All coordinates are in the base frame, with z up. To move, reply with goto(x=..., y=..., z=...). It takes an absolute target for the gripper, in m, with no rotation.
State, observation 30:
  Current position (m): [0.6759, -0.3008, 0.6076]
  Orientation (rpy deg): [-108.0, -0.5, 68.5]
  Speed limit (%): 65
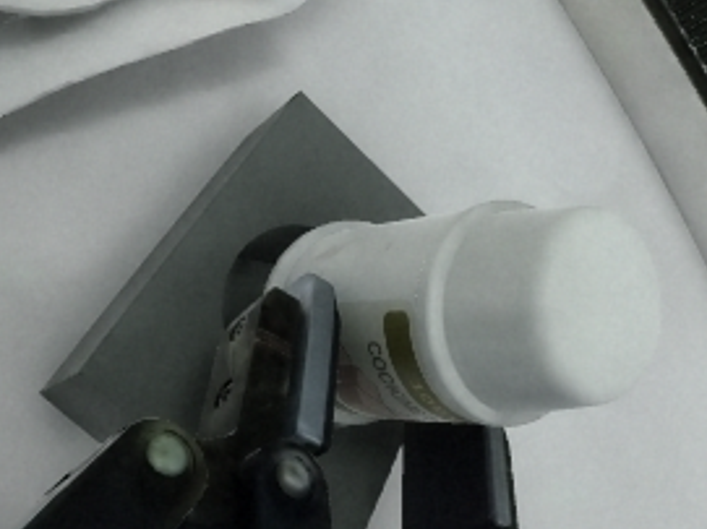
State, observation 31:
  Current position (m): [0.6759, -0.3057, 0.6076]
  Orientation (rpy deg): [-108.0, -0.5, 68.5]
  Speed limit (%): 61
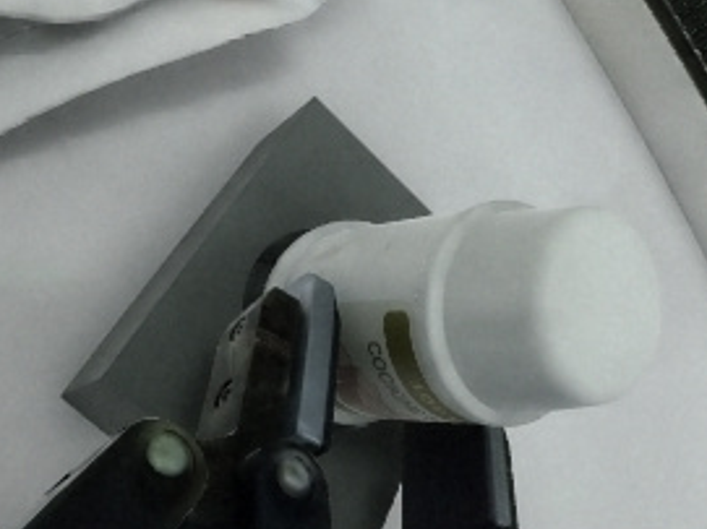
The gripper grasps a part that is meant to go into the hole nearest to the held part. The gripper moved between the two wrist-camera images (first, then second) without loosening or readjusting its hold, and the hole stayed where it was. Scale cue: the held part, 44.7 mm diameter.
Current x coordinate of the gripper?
0.6759
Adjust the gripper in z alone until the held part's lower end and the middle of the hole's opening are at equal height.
goto(x=0.6759, y=-0.3057, z=0.5977)
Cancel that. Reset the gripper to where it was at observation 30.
goto(x=0.6759, y=-0.3008, z=0.6076)
